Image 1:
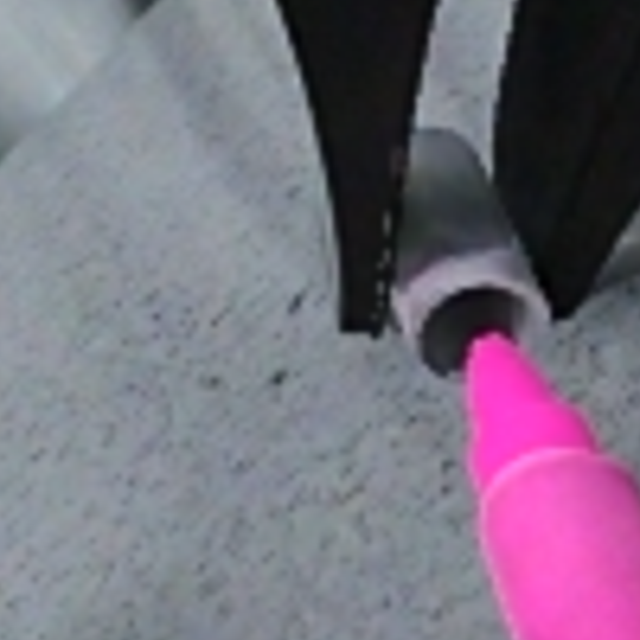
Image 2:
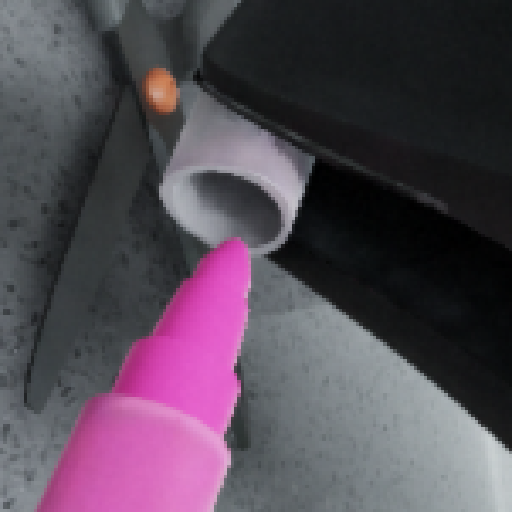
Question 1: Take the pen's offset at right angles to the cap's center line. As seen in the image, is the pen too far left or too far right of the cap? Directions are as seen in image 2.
Too far right

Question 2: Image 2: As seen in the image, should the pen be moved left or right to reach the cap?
Left

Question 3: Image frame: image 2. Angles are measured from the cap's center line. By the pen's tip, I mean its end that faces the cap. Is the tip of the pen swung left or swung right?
It's swung right.

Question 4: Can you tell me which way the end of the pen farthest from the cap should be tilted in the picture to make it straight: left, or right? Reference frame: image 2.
Right
